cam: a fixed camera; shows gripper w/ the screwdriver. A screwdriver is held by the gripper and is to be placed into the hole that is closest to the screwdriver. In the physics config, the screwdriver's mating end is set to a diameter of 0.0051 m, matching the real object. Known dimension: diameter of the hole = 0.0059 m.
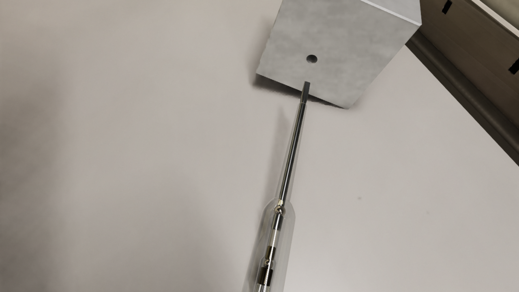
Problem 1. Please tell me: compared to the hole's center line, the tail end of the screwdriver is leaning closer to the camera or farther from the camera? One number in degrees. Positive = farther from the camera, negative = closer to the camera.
10
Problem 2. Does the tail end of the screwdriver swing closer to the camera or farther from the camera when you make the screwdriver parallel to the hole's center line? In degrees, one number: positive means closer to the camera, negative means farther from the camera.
10
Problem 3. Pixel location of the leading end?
[307, 82]
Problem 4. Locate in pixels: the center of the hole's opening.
[311, 59]
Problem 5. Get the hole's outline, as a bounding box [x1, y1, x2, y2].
[306, 54, 317, 63]
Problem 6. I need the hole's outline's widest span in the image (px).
11 px
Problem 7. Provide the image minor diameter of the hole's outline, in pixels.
9 px
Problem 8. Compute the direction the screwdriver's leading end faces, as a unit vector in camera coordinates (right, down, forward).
[0.24, -0.89, 0.40]
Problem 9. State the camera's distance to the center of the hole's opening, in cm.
17.0 cm
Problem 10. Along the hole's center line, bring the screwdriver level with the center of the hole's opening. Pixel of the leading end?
[313, 57]
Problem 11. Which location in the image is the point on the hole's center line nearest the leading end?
[306, 84]
